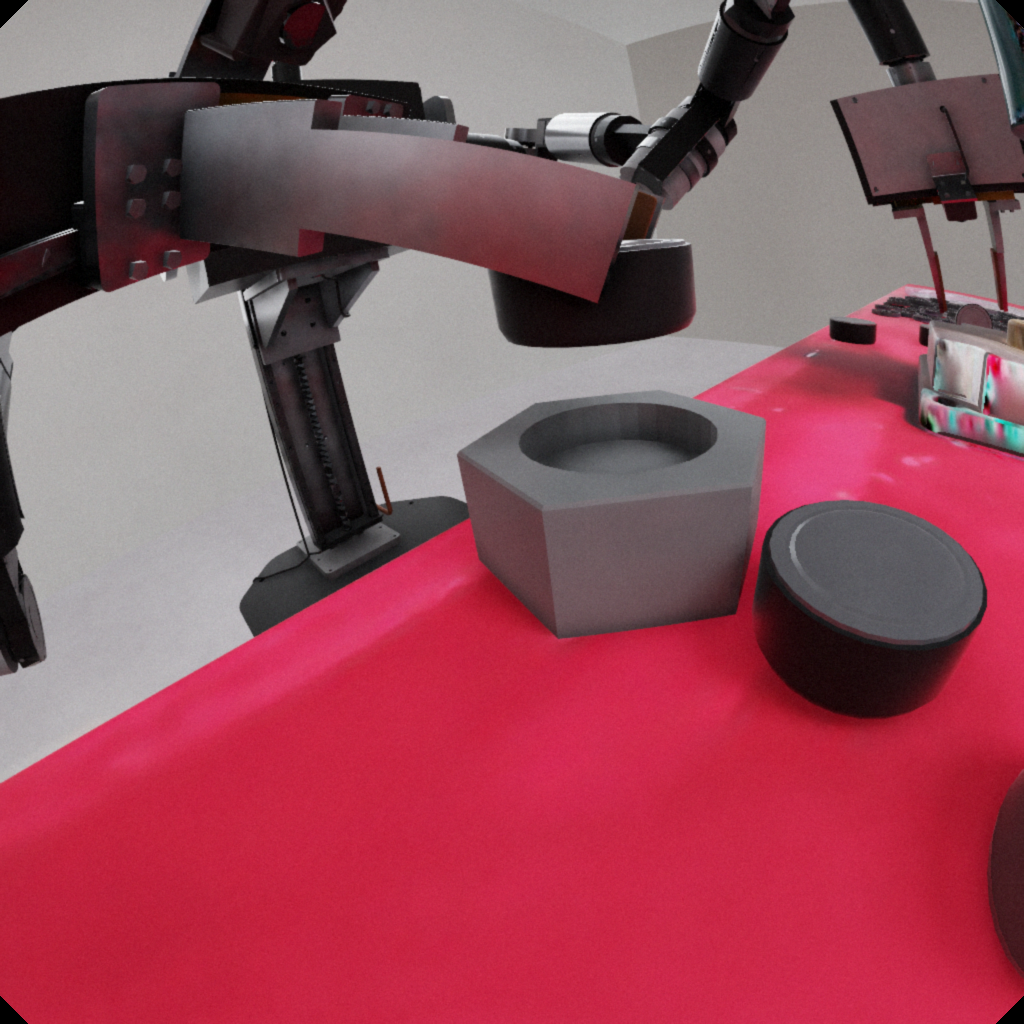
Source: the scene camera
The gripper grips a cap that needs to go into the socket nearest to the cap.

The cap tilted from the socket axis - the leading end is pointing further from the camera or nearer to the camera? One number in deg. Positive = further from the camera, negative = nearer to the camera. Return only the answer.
4.3
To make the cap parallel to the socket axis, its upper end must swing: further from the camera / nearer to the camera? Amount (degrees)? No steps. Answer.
4.3° further
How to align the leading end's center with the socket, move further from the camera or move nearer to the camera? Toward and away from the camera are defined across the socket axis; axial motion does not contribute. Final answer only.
nearer
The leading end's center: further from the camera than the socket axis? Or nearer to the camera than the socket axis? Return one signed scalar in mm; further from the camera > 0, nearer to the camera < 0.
5.3
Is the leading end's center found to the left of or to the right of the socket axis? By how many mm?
1.9 mm left
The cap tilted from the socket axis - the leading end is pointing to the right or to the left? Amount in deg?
0.7° right
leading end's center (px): (598, 323)
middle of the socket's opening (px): (618, 431)
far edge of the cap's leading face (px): (597, 308)
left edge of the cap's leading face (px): (502, 334)
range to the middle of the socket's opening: 8.7 cm
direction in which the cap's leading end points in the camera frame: [0.17, 0.83, 0.53]
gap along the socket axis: 18.6 mm
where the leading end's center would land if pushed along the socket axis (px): (606, 422)
